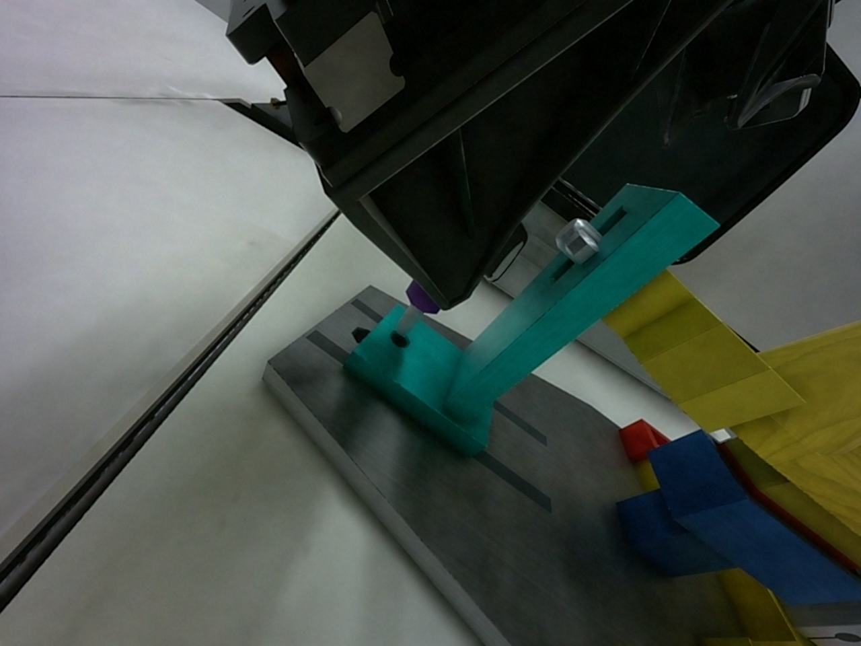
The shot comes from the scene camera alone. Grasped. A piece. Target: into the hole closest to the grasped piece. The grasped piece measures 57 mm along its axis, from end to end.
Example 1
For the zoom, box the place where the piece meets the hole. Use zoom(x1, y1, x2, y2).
zoom(350, 280, 450, 380)
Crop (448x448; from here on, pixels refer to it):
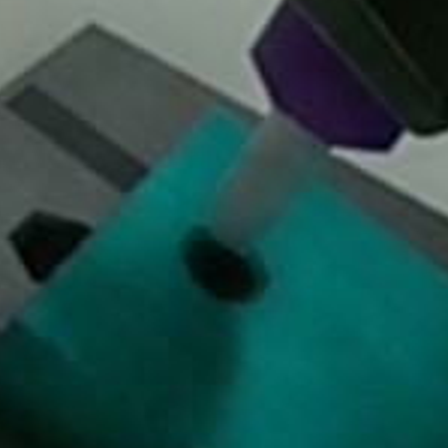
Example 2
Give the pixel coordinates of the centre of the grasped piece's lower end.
[227, 233]
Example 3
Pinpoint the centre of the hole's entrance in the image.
[225, 263]
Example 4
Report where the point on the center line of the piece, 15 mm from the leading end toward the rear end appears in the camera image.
[289, 146]
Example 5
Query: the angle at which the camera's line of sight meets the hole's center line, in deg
50.2
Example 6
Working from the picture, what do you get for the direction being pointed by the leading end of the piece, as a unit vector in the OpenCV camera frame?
[-0.51, 0.66, 0.56]
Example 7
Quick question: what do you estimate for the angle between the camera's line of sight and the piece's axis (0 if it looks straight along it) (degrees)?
51.1
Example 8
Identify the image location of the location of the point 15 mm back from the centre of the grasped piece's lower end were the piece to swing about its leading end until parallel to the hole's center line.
[290, 147]
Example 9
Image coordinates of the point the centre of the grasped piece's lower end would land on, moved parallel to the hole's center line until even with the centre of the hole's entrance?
[212, 254]
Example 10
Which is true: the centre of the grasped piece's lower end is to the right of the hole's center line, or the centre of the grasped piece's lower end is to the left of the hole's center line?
Left
